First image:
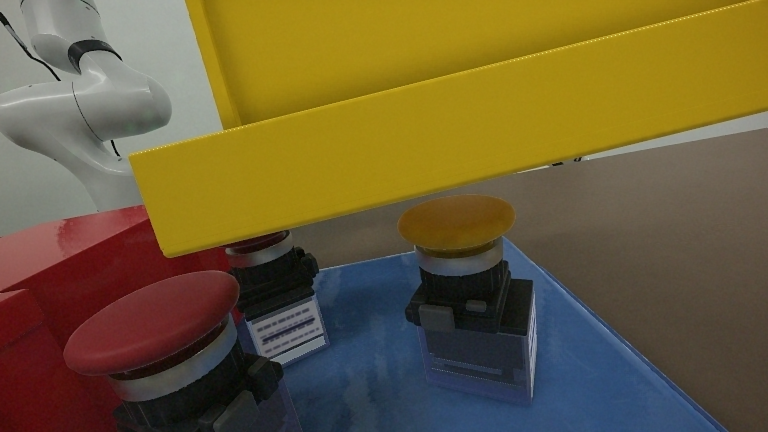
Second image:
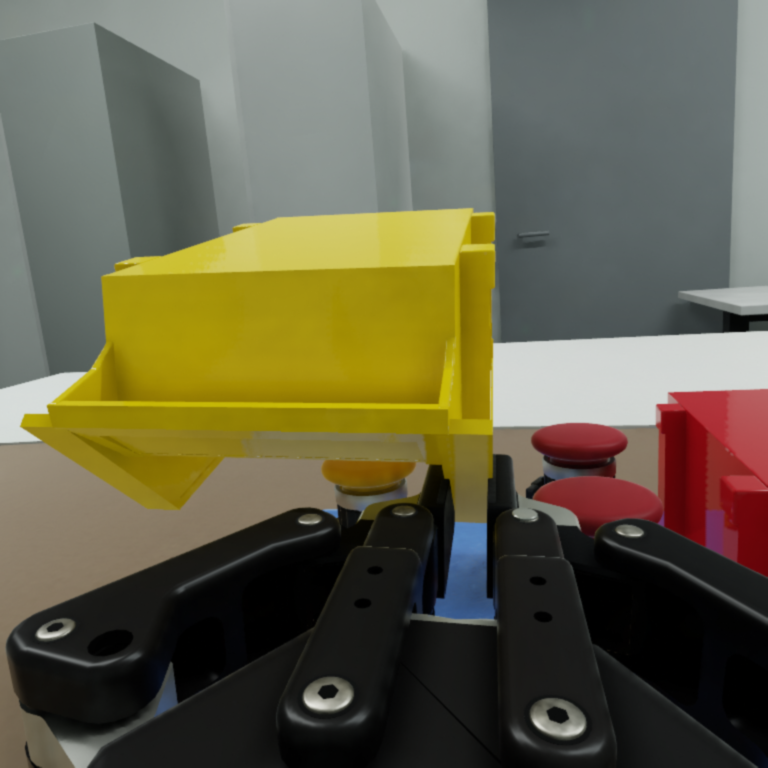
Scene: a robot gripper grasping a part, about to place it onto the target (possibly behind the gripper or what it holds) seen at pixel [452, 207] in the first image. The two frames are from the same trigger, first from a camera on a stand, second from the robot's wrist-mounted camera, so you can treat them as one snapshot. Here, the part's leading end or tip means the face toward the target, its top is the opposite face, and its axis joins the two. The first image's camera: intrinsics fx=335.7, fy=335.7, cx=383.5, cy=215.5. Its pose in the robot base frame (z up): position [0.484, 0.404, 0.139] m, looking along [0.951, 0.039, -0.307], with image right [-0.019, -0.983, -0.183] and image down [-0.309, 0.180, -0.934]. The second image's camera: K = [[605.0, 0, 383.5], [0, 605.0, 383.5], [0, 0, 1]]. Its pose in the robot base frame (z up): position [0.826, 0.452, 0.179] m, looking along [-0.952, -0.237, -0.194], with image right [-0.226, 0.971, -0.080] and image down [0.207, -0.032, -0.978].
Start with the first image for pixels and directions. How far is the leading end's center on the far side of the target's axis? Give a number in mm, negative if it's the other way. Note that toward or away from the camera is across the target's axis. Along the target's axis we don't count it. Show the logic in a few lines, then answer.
The first image: leading end at (455, 162), target at (452, 207)
The second image: leading end at (357, 420), target at (367, 455)
Let g be the gap along the axis, d the offset away from the first image's camera, and s the offset to the right in the first image
s ≈ 2.6 mm
In the first image it looks 14.9 mm out along the axis: 0.95 g + 0.32 d = 14.9
In the second image it looks 14.7 mm out along the axis: 0.95 g - 0.27 d + 0.14 s = 14.7
Solving: g = 15.4 mm, d = 1.0 mm
So: 1.0

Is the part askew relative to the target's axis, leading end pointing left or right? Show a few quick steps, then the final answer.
Leading end at (455, 162)
30 mm back along its center line: (435, 69)
If it were straight, that would be at (443, 65)
The difference has a component of 8.2 px left
At about 3.3 px/mm, that's 8.2 / 3.3 = 2.5 mm
Its top leans asin(2.5 / 30) = 5° that way, so its leading end points right
So: Right

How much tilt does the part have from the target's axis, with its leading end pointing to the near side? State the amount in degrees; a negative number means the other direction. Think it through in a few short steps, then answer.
If it were straight, the part would be seen about 79° from end-on
It's seen about 88° from end-on
Its top leans 88 - 79 = 9° to the far side, so its leading end points to the near side
So: 9
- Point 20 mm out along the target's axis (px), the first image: (445, 149)
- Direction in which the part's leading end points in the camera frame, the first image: [0.24, 0.96, 0.15]
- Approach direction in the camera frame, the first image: [0.18, 0.93, 0.31]
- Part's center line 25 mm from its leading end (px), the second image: (353, 363)
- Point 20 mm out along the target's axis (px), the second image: (363, 409)
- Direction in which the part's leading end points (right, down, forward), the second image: [0.06, 0.93, 0.36]
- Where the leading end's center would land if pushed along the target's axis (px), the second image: (361, 456)
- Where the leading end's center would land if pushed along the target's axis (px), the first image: (460, 205)
